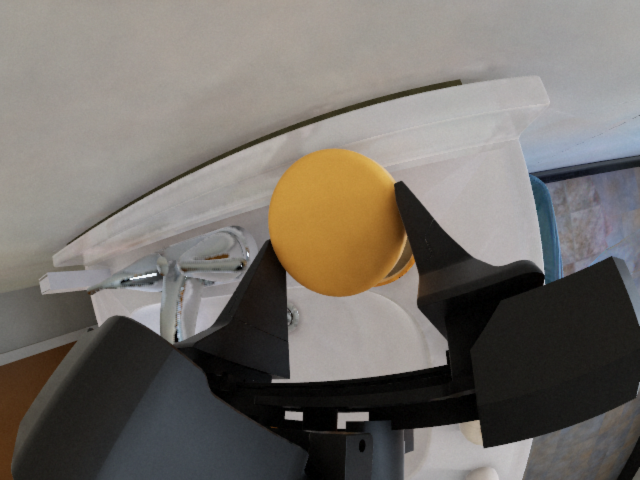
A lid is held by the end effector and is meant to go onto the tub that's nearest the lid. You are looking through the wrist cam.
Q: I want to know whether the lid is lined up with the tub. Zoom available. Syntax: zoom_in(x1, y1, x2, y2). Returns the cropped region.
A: zoom_in(200, 70, 470, 340)
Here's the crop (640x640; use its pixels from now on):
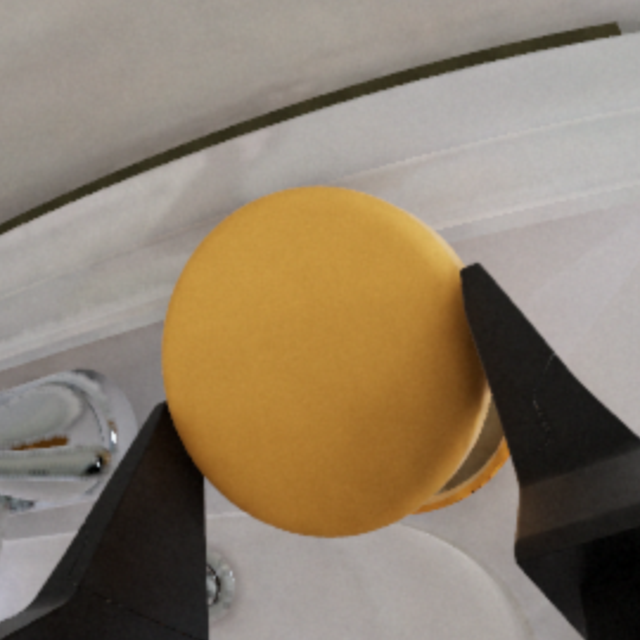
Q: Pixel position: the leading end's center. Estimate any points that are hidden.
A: [325, 361]
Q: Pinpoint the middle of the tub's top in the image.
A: [395, 390]
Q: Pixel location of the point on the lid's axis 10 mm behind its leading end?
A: [305, 365]
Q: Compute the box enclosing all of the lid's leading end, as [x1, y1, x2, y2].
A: [187, 192, 493, 524]
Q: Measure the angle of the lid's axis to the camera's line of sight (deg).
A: 25
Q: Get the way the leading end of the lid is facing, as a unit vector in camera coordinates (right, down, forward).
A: [0.46, -0.14, 0.88]
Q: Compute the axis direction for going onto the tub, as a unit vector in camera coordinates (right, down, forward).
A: [0.32, -0.07, 0.94]
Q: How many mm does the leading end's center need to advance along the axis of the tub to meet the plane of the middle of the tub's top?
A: Unclear from nearly end-on: roughly 31 to 49 mm. A look from the side would help.
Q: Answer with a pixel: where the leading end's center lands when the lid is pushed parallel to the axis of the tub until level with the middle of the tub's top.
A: [358, 359]
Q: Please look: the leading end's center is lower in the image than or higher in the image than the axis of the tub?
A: Higher
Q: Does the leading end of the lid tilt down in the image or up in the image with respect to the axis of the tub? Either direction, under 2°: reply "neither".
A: Up
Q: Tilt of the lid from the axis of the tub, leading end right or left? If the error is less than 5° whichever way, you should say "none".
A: Right
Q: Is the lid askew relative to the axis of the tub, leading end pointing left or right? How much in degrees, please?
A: 9° right
